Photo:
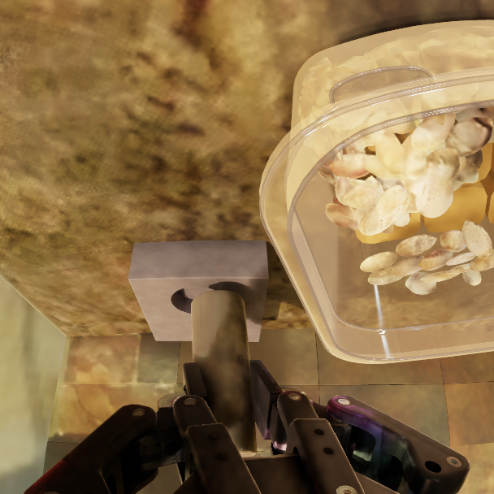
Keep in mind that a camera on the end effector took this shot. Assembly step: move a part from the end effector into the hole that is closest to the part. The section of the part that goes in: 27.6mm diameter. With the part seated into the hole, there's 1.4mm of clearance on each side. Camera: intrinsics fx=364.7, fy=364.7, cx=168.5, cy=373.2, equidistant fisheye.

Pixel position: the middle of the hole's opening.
(198, 301)

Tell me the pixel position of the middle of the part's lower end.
(217, 303)

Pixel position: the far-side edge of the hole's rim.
(198, 314)

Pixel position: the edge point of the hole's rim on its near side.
(198, 286)

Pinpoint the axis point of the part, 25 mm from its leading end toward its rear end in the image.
(220, 347)

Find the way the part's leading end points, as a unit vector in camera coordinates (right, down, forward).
[-0.01, -0.94, 0.34]

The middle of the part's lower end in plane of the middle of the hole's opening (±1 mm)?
no

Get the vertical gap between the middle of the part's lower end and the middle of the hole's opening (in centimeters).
0.75

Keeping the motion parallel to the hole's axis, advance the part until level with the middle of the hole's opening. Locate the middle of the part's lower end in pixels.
(217, 291)

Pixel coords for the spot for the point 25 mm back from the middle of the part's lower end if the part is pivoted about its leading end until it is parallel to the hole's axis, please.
(216, 347)

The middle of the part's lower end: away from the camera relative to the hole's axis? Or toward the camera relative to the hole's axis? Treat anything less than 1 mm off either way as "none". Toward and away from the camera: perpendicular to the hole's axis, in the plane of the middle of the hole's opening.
toward

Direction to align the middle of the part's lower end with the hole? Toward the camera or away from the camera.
away

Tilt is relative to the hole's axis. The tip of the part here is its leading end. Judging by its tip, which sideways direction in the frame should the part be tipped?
Right

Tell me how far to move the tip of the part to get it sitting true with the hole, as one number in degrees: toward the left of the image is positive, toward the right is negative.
-5°

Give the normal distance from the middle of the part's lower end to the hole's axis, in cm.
1.52
